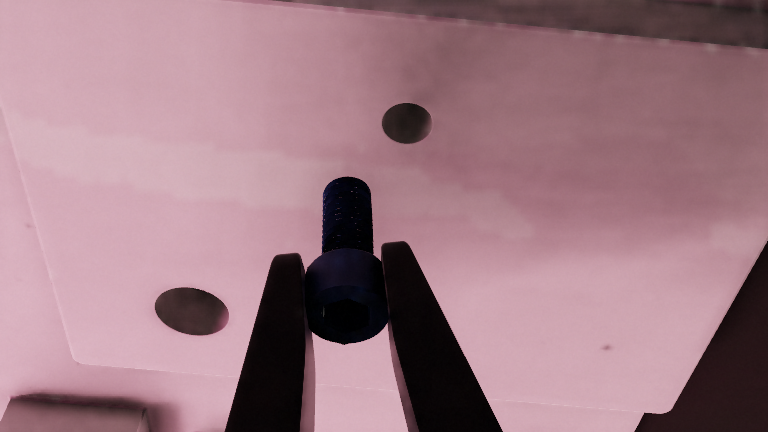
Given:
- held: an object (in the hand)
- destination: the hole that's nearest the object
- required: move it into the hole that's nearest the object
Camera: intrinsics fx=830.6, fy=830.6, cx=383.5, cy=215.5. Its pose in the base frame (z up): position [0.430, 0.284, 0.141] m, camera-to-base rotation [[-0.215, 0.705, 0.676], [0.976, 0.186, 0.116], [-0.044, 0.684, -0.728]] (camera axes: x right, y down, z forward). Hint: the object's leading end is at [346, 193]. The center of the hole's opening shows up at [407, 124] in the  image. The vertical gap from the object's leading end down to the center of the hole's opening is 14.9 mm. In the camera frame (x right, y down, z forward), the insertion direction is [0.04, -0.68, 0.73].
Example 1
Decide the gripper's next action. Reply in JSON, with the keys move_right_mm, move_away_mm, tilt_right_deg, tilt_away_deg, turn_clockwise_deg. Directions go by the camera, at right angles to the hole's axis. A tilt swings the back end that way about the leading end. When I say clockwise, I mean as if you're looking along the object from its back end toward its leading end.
{"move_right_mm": 9.7, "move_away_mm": -4.6, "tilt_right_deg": -4, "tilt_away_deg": 3, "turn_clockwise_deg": 0}
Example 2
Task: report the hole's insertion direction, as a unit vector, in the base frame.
[0.00, 0.00, -1.00]
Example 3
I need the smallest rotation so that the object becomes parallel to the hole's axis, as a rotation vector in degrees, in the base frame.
[4, 4, 0]
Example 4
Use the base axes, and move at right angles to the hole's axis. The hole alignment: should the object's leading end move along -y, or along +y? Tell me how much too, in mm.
9 mm +y
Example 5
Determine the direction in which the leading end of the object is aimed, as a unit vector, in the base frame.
[0.07, -0.07, -1.00]
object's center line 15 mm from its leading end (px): [347, 252]
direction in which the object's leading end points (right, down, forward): [-0.04, -0.65, 0.76]
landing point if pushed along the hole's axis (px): [353, 139]
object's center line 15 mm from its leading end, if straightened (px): [339, 255]
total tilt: 5 degrees
